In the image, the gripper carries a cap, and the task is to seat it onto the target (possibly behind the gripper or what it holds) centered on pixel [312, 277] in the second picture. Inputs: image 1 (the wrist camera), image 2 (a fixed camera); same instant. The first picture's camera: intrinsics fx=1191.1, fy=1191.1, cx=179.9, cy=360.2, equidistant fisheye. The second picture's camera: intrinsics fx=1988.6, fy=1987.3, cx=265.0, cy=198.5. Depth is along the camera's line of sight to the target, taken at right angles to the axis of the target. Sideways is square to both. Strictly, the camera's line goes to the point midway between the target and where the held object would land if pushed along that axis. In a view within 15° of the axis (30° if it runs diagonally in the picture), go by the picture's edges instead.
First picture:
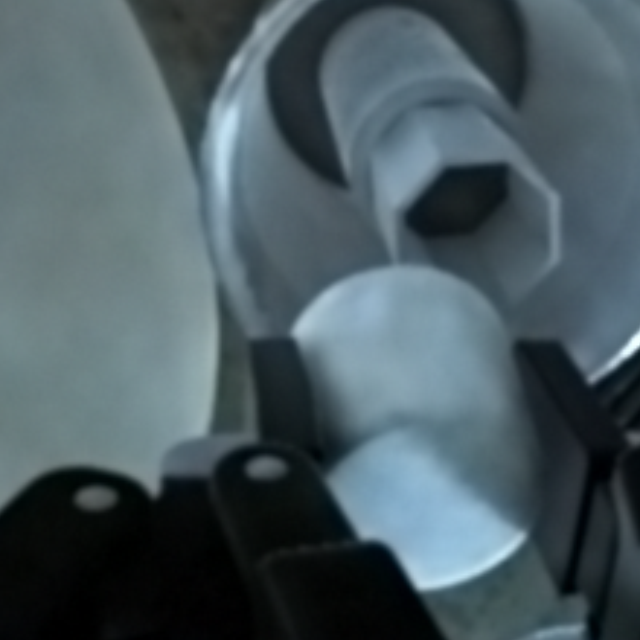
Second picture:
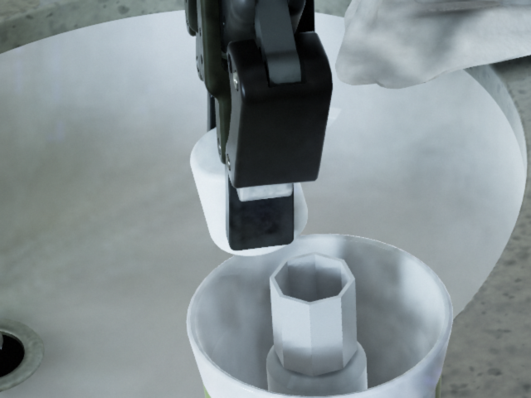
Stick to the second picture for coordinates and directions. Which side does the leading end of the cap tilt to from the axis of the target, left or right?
right
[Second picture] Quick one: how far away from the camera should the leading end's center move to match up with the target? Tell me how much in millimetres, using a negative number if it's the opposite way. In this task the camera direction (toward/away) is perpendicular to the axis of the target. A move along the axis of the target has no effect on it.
-12.0
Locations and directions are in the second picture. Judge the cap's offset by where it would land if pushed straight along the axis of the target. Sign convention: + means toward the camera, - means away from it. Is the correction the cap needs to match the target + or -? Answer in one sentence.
The correction is +.
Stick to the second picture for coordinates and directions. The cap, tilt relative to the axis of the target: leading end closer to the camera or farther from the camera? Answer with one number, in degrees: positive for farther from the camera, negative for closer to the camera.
+2
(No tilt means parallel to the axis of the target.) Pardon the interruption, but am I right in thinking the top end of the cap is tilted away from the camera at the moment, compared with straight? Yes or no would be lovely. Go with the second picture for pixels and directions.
No
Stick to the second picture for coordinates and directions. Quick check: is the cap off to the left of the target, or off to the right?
It's off to the left.
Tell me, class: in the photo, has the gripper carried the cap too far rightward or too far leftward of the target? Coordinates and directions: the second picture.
It has carried it too far leftward.
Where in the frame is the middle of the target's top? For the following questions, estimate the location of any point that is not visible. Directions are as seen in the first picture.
(478, 235)
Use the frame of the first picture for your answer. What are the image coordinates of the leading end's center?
(394, 356)
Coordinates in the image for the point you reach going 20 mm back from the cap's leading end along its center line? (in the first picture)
(412, 439)
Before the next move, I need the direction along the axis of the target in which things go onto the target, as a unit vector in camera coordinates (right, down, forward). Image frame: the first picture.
[0.03, -0.44, 0.90]
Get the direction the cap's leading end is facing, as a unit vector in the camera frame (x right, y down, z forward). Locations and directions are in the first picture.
[0.02, -0.58, 0.81]
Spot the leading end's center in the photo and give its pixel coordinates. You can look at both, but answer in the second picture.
(259, 225)
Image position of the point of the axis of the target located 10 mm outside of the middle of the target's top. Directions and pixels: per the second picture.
(311, 254)
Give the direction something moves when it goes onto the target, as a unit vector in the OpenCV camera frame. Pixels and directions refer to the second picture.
[0.05, 0.81, 0.59]
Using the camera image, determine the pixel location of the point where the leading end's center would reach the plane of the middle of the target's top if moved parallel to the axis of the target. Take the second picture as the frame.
(262, 259)
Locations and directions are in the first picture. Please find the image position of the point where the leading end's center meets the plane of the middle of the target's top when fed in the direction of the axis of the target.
(383, 317)
